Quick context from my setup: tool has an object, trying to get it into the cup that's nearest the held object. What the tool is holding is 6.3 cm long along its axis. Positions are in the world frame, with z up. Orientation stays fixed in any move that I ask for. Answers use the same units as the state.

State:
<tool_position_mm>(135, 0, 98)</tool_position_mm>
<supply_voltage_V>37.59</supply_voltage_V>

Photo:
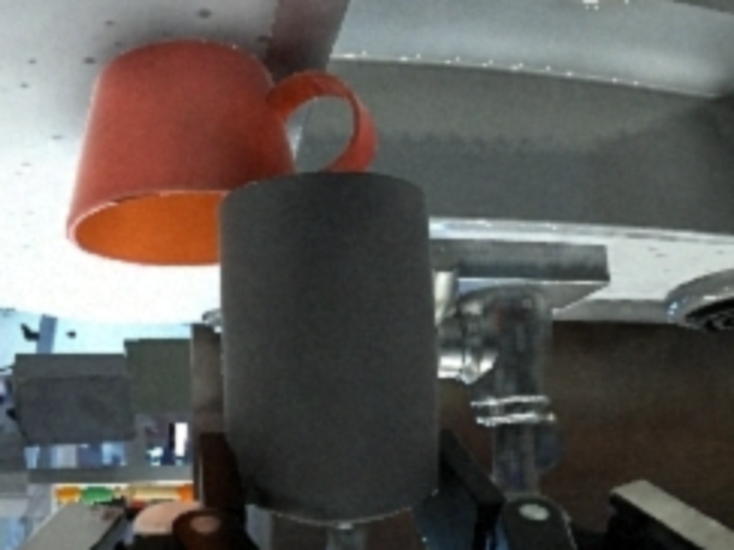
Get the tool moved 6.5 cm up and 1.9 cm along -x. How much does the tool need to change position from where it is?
(-19, 0, 65)
